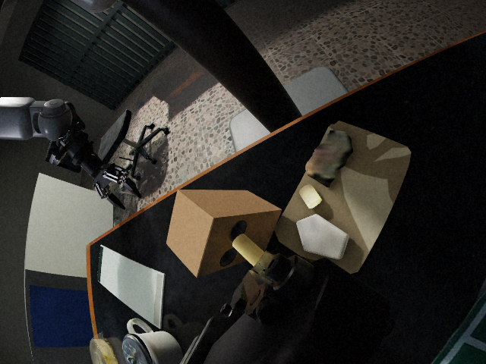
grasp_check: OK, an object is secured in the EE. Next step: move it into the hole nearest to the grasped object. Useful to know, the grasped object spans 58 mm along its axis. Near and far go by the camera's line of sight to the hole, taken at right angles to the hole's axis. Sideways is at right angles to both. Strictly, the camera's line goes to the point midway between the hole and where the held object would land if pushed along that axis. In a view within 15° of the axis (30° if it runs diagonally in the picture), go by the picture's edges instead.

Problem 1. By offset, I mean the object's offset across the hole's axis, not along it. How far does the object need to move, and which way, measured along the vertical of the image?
5.9 mm toward the top
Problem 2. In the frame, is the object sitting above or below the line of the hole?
Below
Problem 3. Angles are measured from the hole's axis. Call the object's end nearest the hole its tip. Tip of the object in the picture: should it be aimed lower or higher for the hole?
lower
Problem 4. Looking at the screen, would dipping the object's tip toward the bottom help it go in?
Yes
